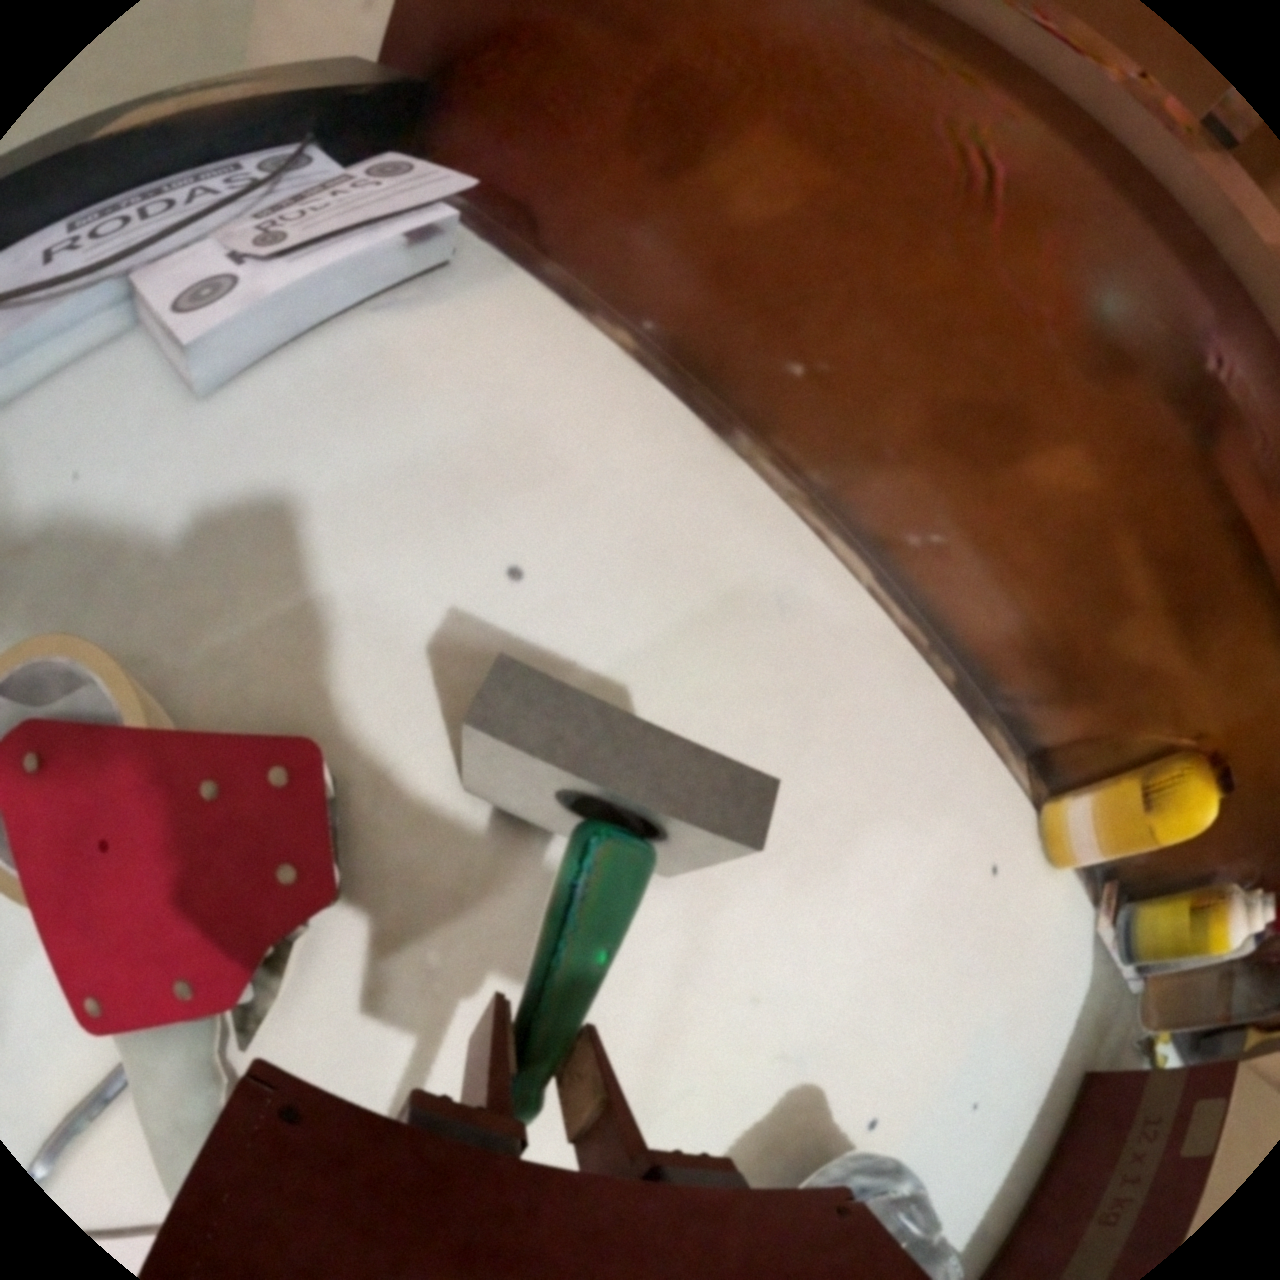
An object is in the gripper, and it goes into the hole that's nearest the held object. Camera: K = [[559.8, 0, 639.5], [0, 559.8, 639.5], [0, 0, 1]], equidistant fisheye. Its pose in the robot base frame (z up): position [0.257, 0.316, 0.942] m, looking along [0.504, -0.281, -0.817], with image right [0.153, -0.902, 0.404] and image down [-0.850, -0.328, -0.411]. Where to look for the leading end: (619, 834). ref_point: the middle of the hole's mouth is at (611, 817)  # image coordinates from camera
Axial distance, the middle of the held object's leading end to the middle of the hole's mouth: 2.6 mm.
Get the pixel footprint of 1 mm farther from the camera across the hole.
0.8
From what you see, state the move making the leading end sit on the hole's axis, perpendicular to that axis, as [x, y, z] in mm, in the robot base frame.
[1.3, 6.6, 6.1]
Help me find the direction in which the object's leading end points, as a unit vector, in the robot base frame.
[0.98, -0.18, 0.01]
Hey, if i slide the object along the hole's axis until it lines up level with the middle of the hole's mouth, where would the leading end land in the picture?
(621, 827)
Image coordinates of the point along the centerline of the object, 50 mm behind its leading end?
(568, 969)
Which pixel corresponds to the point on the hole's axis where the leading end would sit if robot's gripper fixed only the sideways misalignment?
(608, 824)
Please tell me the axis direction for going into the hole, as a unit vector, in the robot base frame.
[0.98, -0.19, 0.00]
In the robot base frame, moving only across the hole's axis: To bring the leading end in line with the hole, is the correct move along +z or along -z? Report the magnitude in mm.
+z, 6.1 mm
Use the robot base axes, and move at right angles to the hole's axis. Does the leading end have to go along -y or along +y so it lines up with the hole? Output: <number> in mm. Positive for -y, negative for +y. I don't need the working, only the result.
-6.6
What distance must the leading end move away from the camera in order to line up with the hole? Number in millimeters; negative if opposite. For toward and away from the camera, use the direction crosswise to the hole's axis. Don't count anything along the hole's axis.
-7.8
